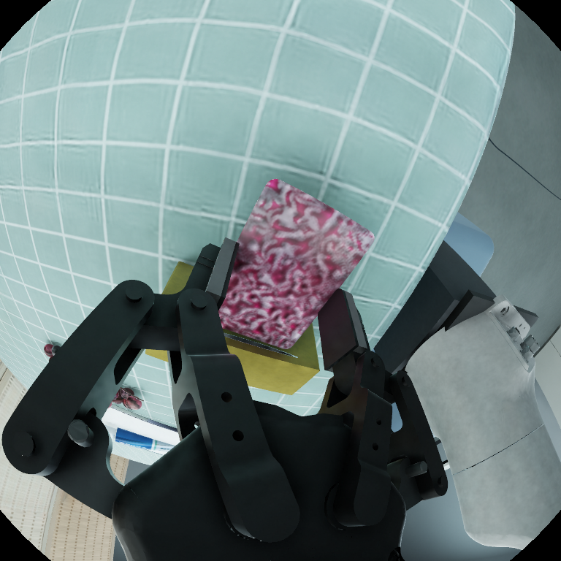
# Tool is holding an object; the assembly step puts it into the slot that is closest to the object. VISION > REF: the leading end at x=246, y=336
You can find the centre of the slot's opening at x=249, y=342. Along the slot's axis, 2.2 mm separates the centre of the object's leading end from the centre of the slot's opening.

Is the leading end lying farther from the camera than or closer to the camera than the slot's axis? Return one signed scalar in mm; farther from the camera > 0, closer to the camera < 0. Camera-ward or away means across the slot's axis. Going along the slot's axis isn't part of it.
0
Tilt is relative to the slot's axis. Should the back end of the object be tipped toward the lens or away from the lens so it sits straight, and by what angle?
Toward the lens, 4°
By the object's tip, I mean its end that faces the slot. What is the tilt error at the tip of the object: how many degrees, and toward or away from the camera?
4° toward the camera
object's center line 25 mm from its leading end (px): x=265, y=307
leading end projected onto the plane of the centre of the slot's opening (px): x=245, y=338
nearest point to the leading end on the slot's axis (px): x=251, y=340
